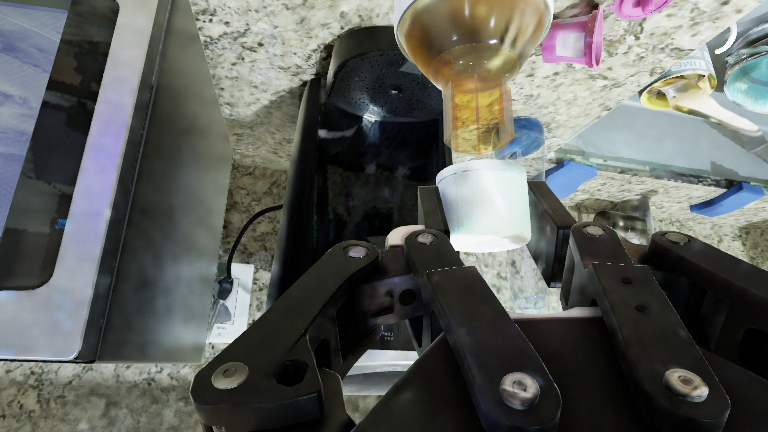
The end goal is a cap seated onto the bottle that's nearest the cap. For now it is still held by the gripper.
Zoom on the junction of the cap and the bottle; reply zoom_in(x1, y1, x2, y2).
zoom_in(350, 70, 590, 310)
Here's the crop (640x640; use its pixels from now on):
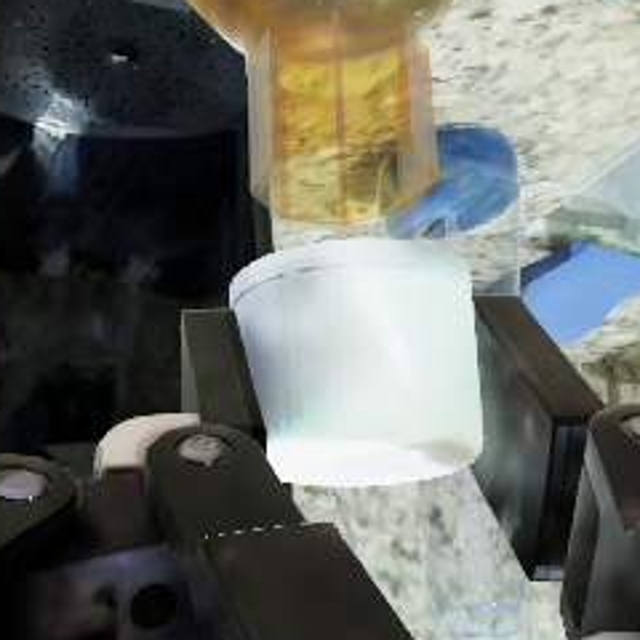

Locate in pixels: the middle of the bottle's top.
(343, 186)

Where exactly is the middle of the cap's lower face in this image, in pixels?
(347, 284)

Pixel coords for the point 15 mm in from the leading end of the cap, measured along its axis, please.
(351, 391)

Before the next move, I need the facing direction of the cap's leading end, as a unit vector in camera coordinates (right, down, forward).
[0.03, -0.95, 0.30]

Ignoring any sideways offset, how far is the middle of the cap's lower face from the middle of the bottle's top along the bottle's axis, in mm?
19.0 mm

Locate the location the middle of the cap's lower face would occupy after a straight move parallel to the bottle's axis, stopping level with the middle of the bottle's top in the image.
(341, 159)

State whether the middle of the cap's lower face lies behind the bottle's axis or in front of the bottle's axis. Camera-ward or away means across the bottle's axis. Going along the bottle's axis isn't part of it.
in front

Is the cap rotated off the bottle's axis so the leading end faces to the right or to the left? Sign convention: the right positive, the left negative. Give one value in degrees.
0

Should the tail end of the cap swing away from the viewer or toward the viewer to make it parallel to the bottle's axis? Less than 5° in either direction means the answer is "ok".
ok
